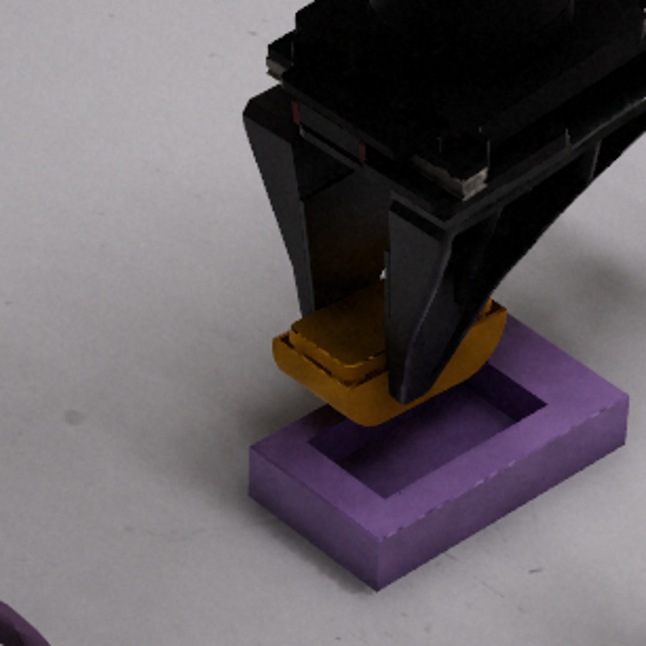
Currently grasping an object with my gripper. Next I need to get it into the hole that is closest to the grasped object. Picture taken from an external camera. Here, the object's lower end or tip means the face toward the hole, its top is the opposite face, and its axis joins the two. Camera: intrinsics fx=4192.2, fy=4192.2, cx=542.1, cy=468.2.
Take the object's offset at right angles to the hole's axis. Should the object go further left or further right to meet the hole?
right

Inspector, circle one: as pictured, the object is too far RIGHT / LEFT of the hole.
Left

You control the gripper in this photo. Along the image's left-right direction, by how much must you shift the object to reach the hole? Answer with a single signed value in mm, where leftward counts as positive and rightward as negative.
-12.6 mm

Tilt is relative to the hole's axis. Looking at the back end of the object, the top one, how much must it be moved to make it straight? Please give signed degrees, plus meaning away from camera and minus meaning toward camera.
-2°

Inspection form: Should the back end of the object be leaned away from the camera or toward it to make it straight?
The back end should be leaned 2° toward the camera.

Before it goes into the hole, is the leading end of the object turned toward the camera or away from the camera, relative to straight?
toward

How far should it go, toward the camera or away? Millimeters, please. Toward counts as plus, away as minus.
+19.0 mm

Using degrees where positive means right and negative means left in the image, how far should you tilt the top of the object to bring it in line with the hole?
-2°

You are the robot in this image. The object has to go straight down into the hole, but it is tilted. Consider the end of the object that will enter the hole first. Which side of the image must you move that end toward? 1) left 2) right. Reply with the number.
2

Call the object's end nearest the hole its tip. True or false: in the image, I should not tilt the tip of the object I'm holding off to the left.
True
